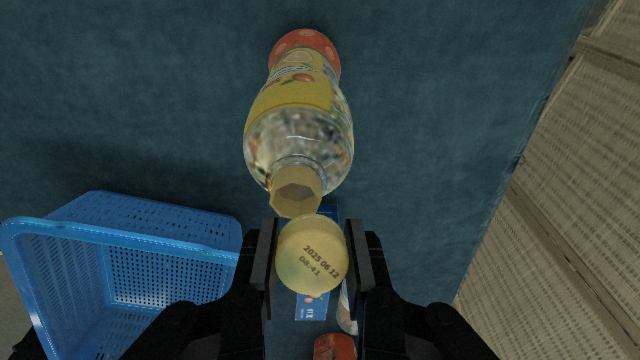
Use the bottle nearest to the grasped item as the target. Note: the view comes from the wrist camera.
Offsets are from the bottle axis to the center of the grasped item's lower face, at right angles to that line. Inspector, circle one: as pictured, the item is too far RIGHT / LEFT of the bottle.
Right
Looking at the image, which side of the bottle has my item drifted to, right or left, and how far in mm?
Right, 8.4 mm
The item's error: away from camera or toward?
Away from the camera.
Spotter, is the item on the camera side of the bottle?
No
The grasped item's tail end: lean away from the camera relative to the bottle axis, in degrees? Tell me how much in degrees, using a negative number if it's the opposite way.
-21
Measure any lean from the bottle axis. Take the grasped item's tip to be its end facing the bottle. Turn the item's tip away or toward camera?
toward
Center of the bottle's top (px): (295, 201)
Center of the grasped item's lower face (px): (311, 245)
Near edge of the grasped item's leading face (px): (313, 213)
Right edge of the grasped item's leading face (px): (345, 246)
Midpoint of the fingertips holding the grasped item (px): (311, 242)
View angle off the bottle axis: 41°
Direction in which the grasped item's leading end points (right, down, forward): [-0.04, -0.28, 0.96]
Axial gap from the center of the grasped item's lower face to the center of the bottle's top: 19.1 mm
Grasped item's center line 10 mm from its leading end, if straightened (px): (311, 263)
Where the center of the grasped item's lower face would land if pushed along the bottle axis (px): (311, 215)
